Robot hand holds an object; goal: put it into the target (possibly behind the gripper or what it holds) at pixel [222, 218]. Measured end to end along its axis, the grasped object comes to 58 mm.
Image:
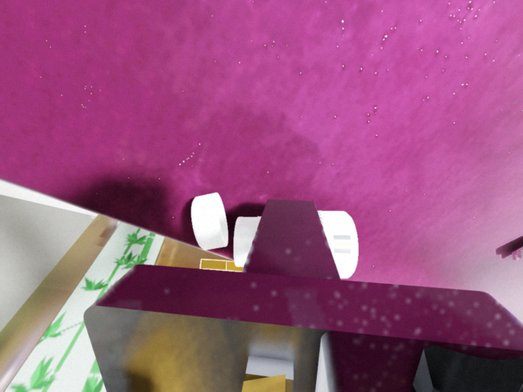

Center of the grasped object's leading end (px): x=237, y=241
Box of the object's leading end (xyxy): [233, 217, 240, 266]
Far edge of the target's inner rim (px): x=226, y=219
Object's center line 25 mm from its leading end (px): x=284, y=242
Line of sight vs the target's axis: 81°
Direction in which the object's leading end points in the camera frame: [-1.00, -0.01, 0.05]
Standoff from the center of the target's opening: 6.8 mm
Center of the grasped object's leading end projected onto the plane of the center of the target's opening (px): x=225, y=243
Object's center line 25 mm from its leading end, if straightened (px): x=283, y=232

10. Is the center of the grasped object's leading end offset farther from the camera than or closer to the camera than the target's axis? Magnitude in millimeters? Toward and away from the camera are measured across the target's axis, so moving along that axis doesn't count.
Can't tell exactly from this view: probably between 10.0 mm closer and 5.0 mm farther. I'd look again from closer, or from another side.

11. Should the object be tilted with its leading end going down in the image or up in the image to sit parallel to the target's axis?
Down

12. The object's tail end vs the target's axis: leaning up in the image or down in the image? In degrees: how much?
12° down

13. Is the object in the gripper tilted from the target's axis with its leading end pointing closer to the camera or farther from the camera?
Farther

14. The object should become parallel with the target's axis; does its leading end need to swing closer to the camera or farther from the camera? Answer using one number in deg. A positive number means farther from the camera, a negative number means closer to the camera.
-4
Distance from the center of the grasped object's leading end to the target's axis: 15.3 mm
